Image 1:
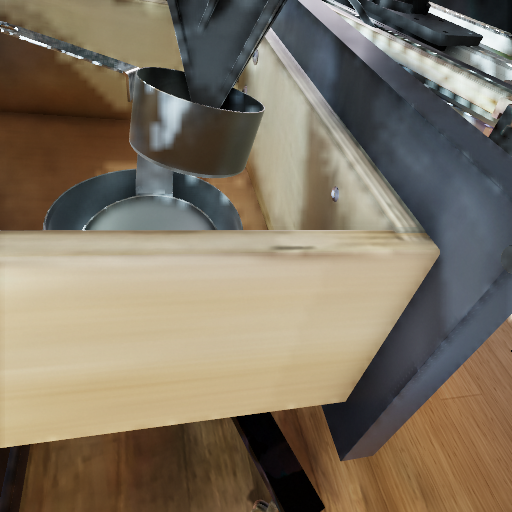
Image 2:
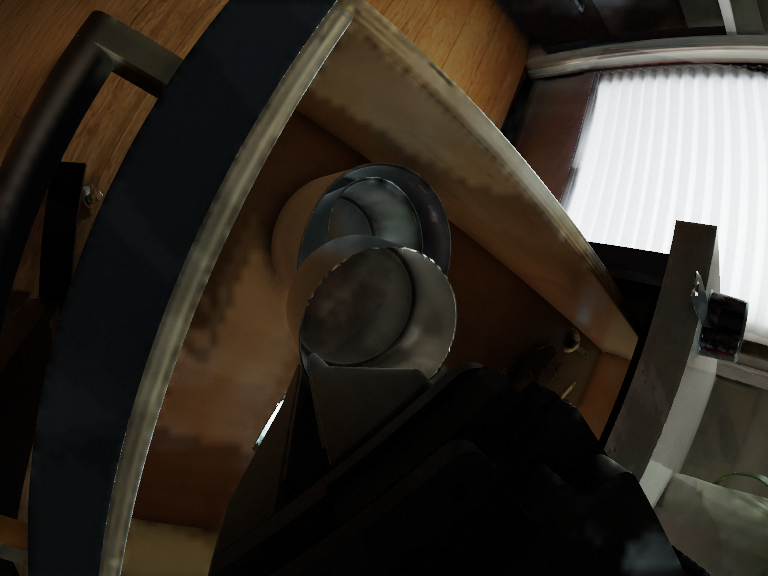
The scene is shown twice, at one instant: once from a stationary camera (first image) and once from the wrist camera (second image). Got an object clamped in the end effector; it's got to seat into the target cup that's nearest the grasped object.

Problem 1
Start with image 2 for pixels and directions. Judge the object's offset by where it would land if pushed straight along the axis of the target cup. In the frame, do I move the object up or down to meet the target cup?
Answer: up
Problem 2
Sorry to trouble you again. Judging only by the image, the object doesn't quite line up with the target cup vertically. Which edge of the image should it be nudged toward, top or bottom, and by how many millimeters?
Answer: Top, 22.1 mm
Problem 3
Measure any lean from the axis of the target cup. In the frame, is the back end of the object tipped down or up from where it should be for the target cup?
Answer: down
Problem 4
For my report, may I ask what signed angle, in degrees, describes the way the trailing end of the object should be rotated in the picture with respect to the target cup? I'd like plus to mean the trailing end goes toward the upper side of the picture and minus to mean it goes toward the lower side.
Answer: +7.2°
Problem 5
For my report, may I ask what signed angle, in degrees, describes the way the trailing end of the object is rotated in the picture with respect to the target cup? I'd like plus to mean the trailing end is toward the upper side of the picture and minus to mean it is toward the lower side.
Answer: -7.2°
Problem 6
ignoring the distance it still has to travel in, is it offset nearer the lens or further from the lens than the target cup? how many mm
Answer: nearer the lens, 20.1 mm
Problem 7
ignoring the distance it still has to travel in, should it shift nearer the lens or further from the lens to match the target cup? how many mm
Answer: further from the lens, 20.1 mm
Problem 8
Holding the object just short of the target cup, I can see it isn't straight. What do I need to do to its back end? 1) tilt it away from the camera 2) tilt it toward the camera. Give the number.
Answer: 1
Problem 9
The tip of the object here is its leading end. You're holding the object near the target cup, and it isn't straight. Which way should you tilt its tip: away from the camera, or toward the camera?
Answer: toward
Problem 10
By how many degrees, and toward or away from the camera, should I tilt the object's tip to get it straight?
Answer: 10.6 degrees, toward the camera.
